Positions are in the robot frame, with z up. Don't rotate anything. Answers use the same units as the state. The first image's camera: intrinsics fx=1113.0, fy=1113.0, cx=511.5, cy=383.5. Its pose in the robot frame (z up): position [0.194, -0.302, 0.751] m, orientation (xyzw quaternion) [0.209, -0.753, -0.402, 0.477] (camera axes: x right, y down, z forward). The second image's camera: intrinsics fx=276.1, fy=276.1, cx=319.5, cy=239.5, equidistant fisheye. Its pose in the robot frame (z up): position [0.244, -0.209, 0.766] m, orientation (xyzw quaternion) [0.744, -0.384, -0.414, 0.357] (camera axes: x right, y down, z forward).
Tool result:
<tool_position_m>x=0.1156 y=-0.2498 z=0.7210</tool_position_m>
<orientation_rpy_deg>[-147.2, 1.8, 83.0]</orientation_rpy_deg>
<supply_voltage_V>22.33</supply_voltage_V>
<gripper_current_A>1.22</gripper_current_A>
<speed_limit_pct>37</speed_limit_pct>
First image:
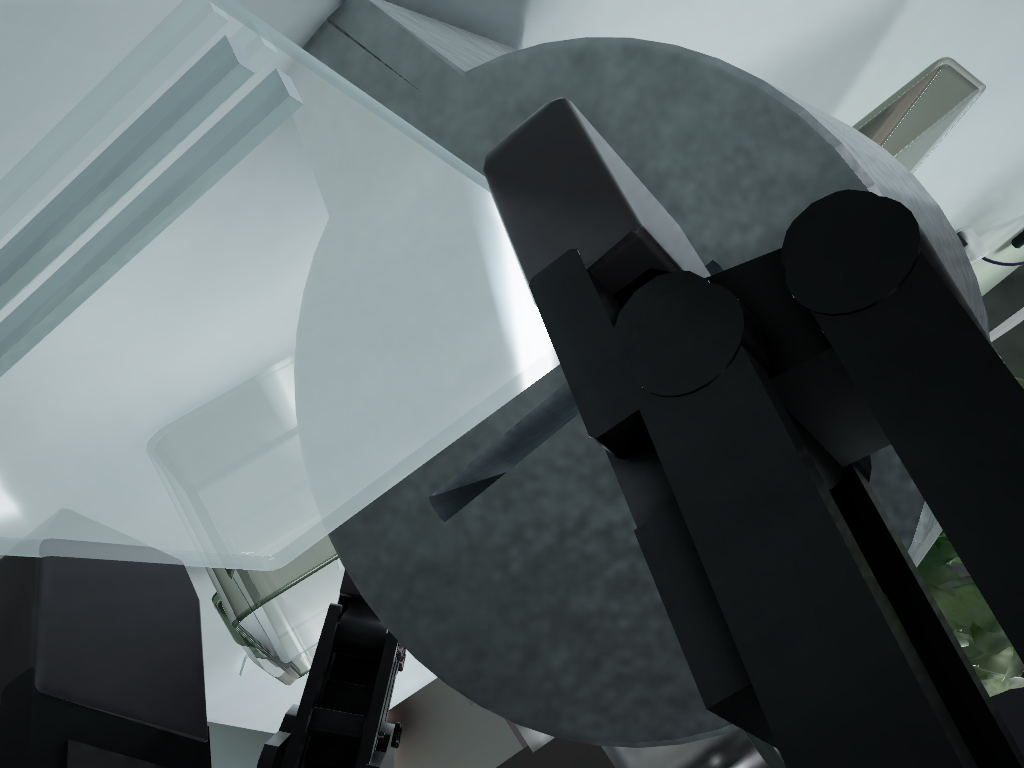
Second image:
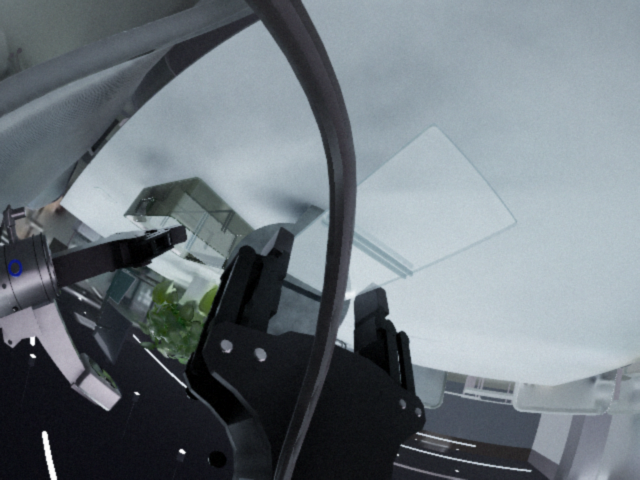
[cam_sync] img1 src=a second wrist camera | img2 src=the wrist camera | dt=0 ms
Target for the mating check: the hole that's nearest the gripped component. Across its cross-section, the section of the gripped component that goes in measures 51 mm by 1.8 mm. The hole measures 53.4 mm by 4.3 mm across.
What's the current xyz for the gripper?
x=0.1156 y=-0.2498 z=0.7210
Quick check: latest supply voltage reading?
22.33 V
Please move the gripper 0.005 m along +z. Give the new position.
x=0.1156 y=-0.2498 z=0.7260
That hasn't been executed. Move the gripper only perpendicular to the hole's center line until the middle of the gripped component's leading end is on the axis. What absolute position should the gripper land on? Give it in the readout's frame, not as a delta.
x=0.1155 y=-0.2480 z=0.7192
